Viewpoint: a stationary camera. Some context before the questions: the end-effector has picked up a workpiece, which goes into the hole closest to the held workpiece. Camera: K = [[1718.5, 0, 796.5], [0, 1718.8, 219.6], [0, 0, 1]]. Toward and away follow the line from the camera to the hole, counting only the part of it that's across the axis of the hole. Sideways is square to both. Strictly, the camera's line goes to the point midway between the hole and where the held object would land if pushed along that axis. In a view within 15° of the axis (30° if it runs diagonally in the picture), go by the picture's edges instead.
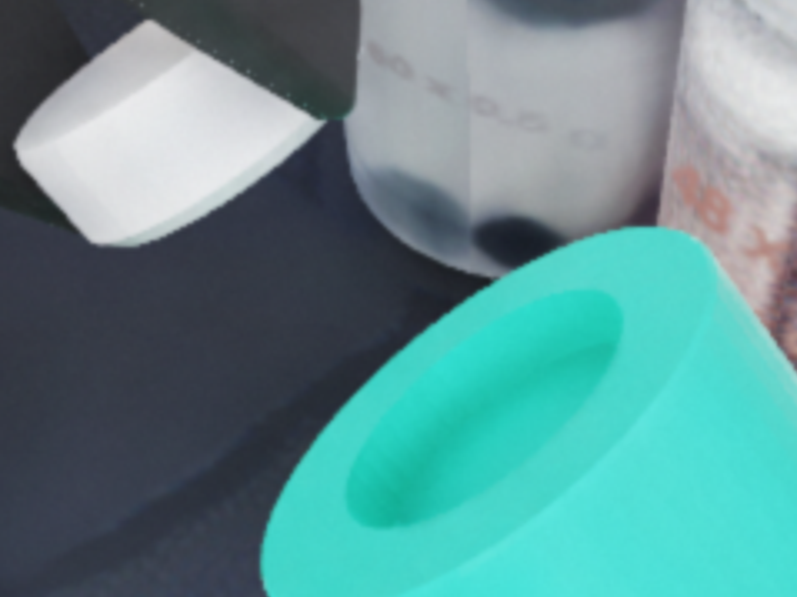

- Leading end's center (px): (237, 151)
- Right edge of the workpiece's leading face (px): (368, 55)
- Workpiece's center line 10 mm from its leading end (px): (159, 56)
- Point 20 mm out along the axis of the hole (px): (344, 233)
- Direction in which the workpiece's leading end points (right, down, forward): [0.50, 0.76, 0.42]
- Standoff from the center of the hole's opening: 29.9 mm
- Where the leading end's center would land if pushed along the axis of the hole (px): (449, 405)
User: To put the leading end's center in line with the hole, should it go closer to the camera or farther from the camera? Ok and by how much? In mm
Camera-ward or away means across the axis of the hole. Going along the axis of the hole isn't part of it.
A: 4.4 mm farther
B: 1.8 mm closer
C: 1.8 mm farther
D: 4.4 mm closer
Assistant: D
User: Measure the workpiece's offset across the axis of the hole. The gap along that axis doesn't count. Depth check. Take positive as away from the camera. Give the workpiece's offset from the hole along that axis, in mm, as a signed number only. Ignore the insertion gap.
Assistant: +4.4
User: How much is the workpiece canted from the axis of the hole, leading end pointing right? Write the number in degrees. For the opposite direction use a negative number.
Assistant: -0.8
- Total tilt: 1.0°
